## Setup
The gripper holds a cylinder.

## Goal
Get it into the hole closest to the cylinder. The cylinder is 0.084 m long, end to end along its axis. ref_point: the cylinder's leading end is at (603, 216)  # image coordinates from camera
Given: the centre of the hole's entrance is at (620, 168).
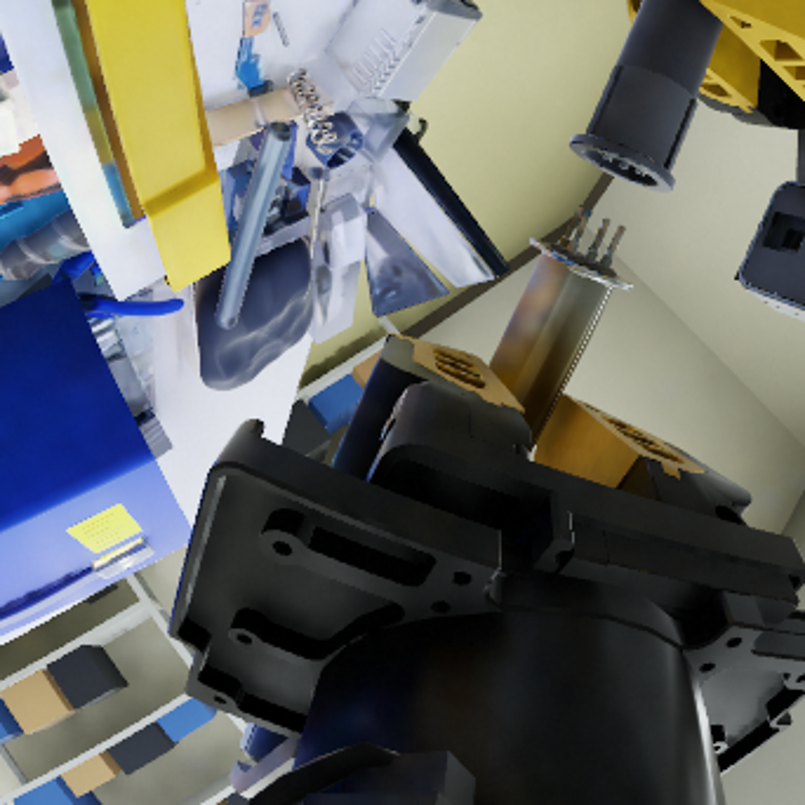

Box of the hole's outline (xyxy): [583, 150, 657, 185]
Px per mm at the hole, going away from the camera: 0.7
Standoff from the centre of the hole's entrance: 13.8 mm
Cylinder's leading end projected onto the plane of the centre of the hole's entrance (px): (625, 167)
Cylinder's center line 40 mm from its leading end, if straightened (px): (535, 359)

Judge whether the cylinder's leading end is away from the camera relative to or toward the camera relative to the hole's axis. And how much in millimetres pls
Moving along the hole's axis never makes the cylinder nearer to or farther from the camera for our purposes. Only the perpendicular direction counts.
Hard to tell from this view: somewhere between 11.0 mm toward and 3.0 mm away. I'd look again from closer, or from another side.

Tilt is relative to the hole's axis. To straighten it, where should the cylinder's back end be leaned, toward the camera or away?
It should be leaned toward the camera.
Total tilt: 4.8°
